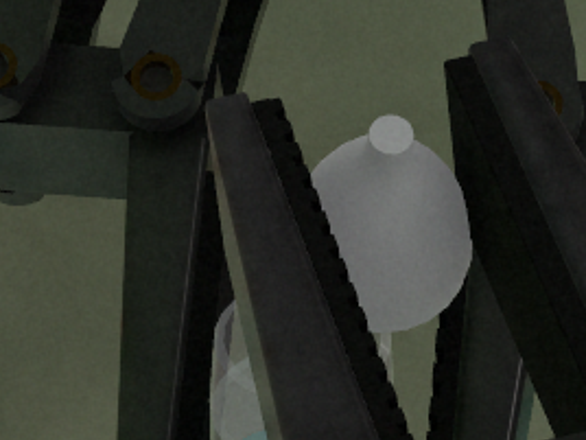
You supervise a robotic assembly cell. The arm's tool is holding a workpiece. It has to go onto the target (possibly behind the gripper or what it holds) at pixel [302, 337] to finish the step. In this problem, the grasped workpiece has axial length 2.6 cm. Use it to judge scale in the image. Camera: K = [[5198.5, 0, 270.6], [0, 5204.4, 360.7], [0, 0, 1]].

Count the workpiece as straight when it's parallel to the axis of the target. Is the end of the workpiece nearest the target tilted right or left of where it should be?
left

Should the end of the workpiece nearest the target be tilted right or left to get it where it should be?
right

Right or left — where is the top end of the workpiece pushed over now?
It is pushed over to the right.

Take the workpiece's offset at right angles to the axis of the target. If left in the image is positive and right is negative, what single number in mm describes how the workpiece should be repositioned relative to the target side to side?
+8.2 mm

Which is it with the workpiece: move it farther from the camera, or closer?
Move it closer to the camera, 3.4 mm.

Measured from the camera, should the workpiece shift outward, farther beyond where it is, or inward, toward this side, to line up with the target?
Inward

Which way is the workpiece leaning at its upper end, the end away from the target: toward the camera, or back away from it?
Toward the camera

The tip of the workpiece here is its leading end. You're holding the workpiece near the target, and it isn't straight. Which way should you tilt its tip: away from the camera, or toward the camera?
toward
